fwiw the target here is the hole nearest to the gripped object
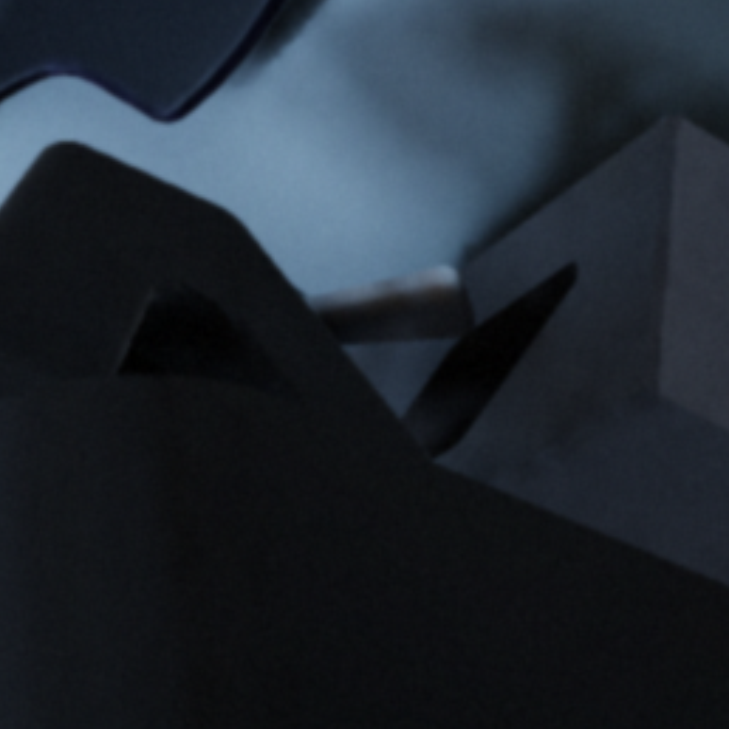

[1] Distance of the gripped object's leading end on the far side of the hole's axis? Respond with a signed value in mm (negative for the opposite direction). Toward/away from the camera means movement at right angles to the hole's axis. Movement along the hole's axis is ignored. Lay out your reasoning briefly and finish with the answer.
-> Leading end at (389, 410), hole at (457, 391)
Gap along the axis ≈ 0.7 mm
Pushed straight in, it lands at (398, 414)
Its miss has a component of 42.3 px farther from the camera
Scale that way ≈ 6.35 px/mm
Offset = 42.3 / 6.35 = 6.7 mm
Final answer: 6.7
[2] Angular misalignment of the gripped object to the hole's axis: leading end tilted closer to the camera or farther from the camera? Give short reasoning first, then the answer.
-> If it were straight, the gripped object would be seen about 66° from end-on
It's seen about 68° from end-on
Its back end leans 68 - 66 = 2° farther from the camera, so its leading end points closer to the camera
Final answer: closer
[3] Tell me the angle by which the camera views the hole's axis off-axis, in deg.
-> 65°
